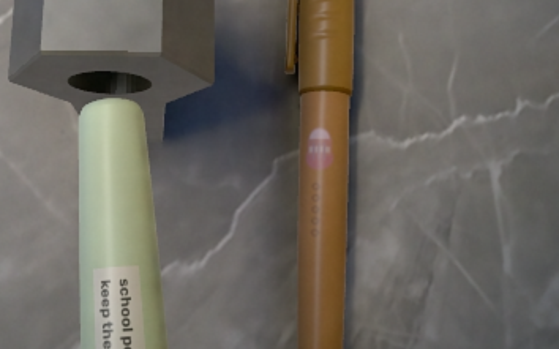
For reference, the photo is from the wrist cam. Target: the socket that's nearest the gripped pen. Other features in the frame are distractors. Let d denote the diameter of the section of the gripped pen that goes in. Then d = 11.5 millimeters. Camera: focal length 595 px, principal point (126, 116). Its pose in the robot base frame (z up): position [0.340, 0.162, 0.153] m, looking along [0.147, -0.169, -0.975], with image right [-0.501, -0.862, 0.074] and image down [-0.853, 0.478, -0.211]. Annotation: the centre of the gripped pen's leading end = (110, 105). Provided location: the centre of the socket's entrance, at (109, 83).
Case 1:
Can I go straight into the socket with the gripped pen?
No. Swing the gripped pen's rear end 5 degrees left and 9 degrees to the far side, pivoting on its leading end. Move the gripped pen 9.9 mm to the far side. Then slide it straight in.

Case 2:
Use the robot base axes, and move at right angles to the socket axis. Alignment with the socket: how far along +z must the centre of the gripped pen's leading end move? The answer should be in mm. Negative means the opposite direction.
-9.9

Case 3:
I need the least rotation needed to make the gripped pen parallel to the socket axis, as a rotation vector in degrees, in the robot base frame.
[-5, -8, -5]

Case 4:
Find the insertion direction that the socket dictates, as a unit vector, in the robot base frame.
[0.85, -0.53, 0.00]

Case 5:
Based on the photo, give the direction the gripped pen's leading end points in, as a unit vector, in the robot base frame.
[0.88, -0.45, -0.16]
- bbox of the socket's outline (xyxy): [67, 71, 152, 94]
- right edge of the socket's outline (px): (152, 85)
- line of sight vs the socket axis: 74 degrees
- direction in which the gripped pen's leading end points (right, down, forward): [-0.06, -0.93, 0.36]
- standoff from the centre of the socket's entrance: 6.2 mm
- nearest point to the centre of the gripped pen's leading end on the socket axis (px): (108, 119)
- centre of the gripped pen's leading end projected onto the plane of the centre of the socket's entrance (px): (112, 66)
